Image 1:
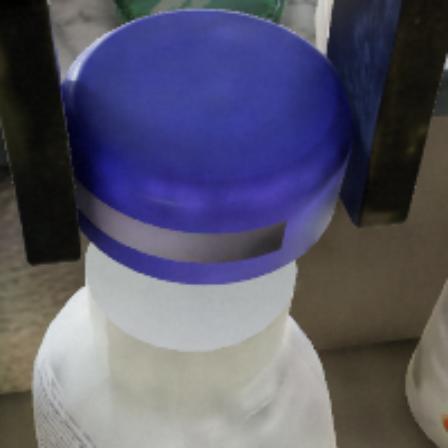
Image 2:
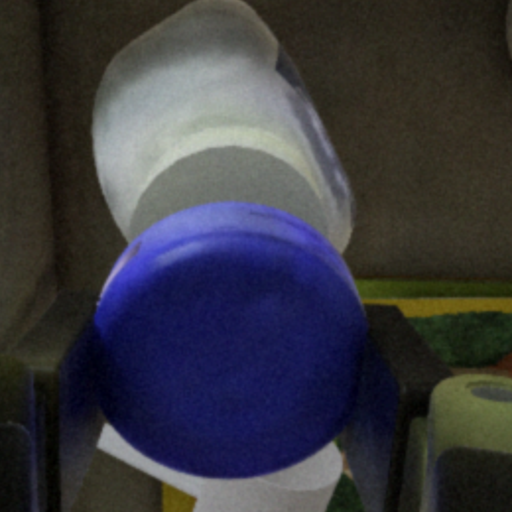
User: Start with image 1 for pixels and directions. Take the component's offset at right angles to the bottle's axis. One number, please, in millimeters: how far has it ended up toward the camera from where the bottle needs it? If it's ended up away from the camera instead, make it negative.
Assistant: +3.6 mm
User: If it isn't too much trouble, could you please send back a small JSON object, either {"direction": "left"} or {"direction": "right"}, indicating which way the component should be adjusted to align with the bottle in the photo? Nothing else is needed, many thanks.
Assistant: {"direction": "left"}
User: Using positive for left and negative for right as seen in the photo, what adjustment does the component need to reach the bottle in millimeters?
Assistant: +0.9 mm
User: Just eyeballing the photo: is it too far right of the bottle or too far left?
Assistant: It's too far right.
